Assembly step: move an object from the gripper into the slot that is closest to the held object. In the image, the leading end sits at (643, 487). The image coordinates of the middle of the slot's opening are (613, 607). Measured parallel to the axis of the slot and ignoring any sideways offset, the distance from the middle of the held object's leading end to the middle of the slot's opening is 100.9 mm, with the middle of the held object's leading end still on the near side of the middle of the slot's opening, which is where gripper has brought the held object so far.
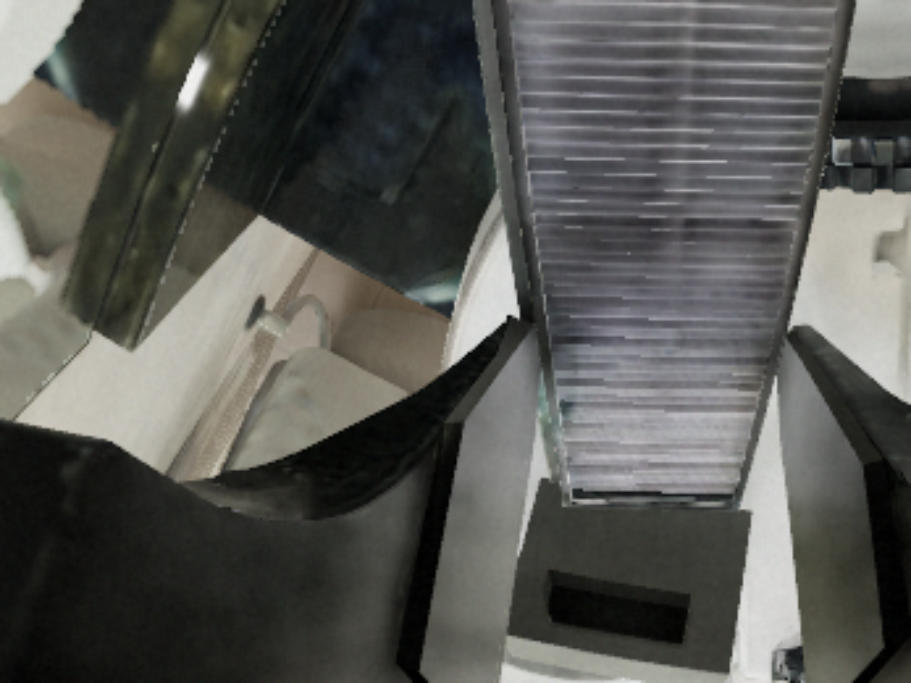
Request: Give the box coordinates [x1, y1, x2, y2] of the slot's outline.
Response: [543, 571, 689, 643]

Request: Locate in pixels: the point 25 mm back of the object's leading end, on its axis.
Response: (645, 438)

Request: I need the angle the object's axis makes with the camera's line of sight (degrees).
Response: 24

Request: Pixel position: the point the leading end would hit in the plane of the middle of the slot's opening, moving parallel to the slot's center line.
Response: (642, 599)

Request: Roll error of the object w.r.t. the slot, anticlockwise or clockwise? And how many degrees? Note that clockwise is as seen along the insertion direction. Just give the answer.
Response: 9° anticlockwise

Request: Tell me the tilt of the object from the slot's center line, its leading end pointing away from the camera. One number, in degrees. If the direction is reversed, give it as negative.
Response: -1

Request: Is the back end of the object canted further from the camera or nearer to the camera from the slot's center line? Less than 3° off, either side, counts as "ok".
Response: ok

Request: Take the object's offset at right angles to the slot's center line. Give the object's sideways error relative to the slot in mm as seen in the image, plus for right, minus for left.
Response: +9.8 mm

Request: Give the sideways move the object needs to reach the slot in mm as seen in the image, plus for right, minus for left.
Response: -9.8 mm
